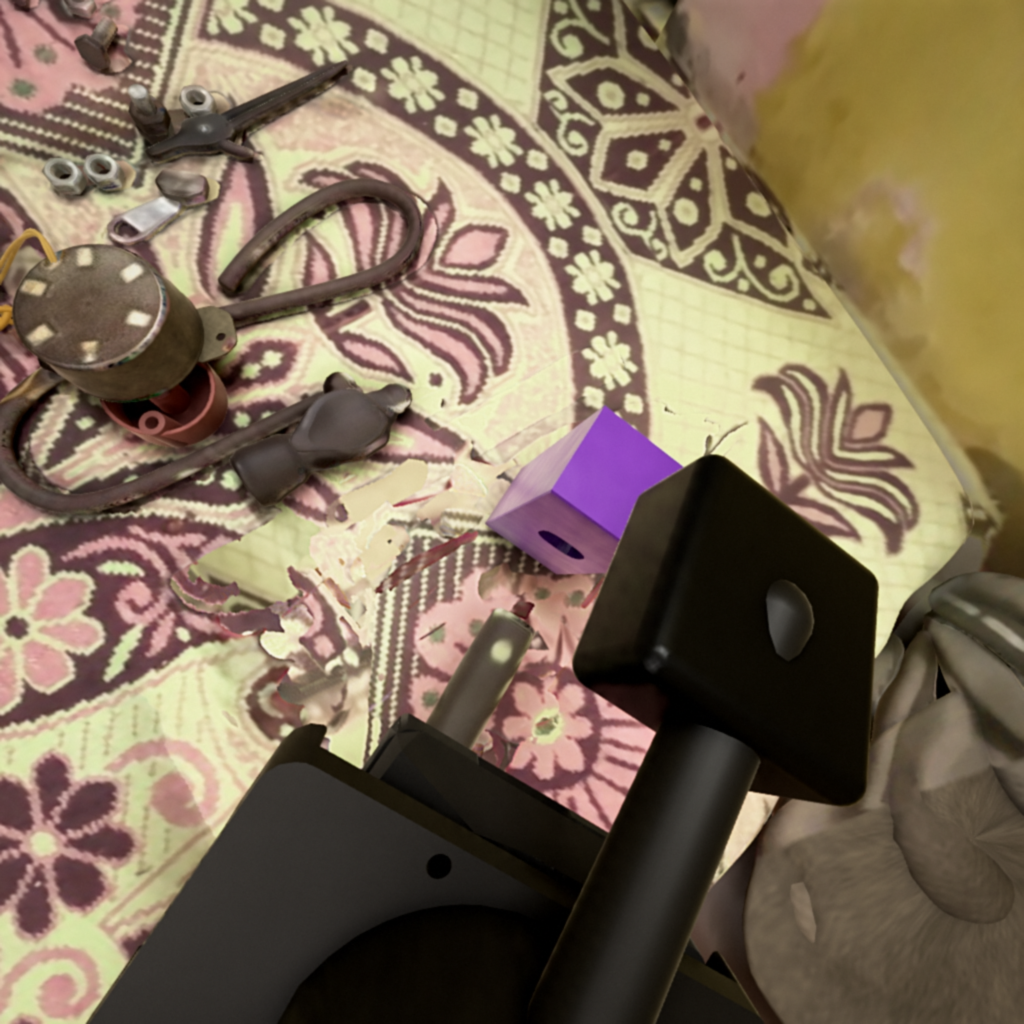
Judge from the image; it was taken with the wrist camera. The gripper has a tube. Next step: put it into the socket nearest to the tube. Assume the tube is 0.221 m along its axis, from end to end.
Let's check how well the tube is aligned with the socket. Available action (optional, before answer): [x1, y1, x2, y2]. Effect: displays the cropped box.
[380, 410, 730, 760]
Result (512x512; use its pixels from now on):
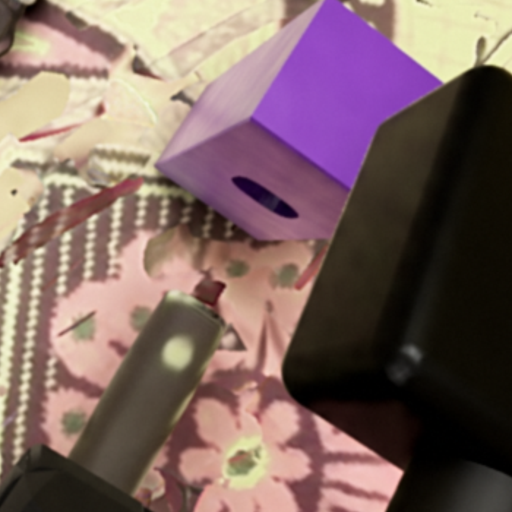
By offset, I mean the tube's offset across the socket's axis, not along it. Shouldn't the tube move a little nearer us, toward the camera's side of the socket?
Yes
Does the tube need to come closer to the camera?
Yes.
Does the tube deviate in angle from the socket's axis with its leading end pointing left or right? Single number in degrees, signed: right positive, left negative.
-1
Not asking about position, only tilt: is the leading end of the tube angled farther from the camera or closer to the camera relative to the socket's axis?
farther
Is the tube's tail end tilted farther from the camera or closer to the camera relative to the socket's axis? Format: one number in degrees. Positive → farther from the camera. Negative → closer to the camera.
-4
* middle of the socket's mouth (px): [264, 197]
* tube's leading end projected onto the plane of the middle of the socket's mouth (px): [261, 202]
